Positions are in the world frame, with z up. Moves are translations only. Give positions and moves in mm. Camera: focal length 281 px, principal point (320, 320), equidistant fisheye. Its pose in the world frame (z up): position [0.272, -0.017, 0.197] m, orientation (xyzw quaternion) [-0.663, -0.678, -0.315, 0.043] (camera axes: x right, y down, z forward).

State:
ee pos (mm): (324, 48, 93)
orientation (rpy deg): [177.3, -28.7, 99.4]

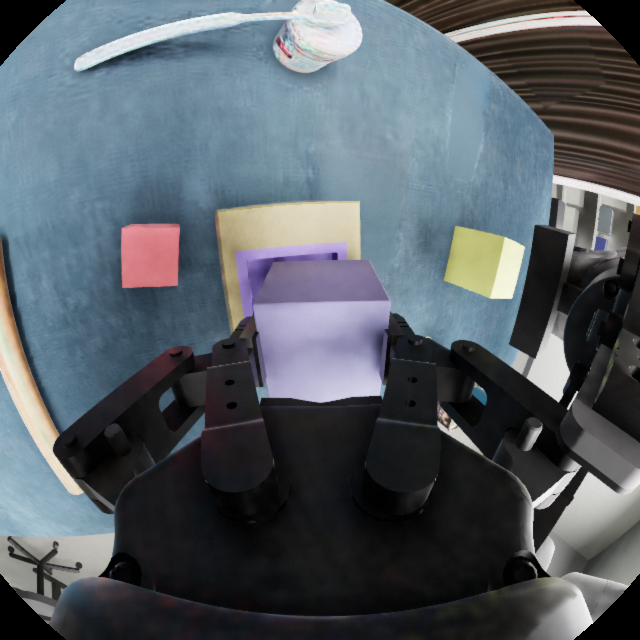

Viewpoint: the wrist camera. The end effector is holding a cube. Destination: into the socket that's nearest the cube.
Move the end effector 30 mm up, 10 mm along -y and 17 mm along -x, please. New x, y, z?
(307, 38, 123)

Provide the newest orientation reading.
[177.3, -28.7, 99.4]
